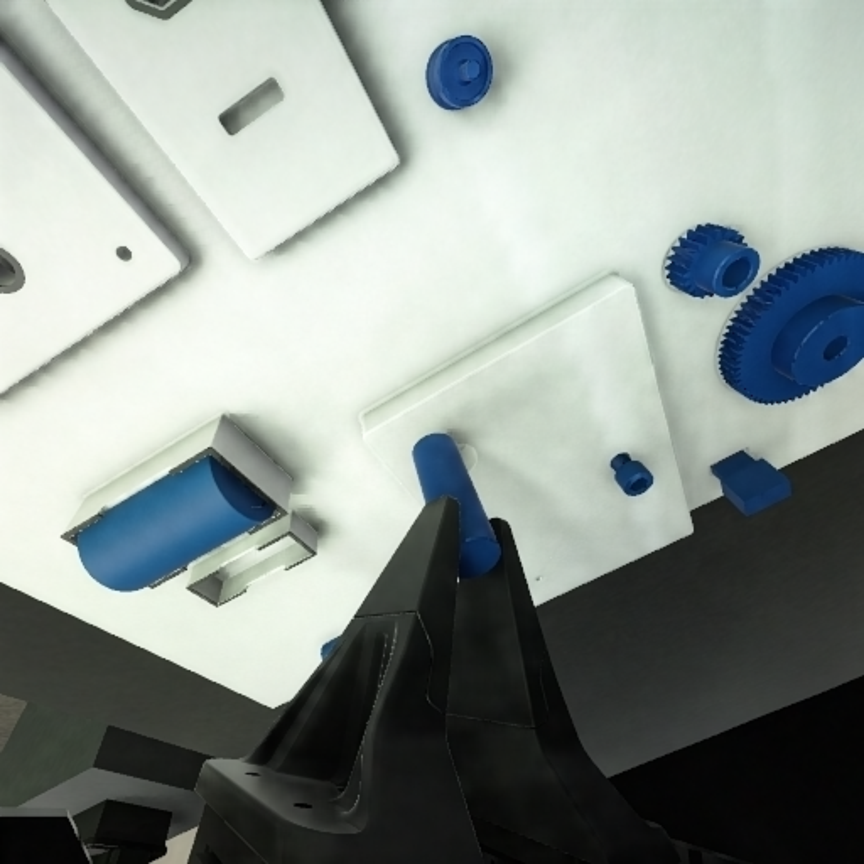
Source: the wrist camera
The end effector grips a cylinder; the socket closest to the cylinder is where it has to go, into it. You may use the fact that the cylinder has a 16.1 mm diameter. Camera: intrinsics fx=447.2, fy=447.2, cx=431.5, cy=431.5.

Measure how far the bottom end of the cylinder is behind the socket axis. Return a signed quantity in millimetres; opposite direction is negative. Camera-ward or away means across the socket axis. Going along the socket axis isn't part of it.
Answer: -15
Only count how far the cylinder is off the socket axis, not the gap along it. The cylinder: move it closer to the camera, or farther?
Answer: Farther
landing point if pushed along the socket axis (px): [430, 436]
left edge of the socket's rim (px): [435, 467]
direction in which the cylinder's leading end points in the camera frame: [-0.20, -0.55, 0.81]
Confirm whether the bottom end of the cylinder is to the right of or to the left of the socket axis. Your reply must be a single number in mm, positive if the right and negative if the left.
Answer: -6
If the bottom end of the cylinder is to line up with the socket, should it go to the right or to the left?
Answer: right
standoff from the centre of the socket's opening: 9 mm
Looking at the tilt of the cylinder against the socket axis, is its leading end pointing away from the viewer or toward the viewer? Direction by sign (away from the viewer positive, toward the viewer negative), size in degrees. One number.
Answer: +1
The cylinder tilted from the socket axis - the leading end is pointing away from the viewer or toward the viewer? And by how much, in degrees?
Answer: away, 1°
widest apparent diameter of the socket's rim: 43 px
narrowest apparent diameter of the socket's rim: 32 px
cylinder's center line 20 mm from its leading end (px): [447, 487]
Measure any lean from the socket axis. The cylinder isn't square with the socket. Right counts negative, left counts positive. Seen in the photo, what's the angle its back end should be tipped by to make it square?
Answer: 2°
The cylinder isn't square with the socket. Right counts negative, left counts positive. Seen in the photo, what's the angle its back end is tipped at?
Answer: -2°
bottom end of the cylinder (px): [434, 451]
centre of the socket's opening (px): [455, 460]
